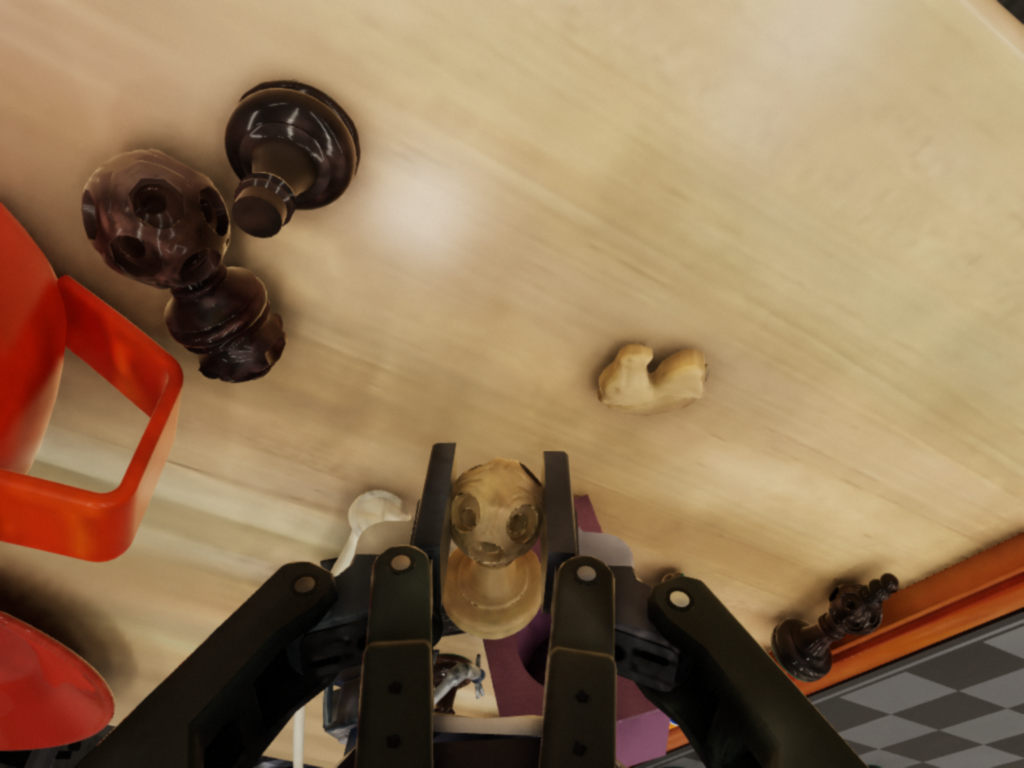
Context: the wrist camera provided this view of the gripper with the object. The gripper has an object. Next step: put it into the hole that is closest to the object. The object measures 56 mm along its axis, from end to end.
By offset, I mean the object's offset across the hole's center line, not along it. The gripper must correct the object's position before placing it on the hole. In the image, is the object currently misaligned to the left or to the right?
To the left
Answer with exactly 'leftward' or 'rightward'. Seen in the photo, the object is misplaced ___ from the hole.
leftward
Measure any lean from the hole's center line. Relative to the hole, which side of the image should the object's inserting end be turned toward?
Right
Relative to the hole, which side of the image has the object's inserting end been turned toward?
Left
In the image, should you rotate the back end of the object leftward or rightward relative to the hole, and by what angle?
Leftward, 9°
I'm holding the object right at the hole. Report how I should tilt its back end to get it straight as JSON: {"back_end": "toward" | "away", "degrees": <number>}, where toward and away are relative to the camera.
{"back_end": "away", "degrees": 3}
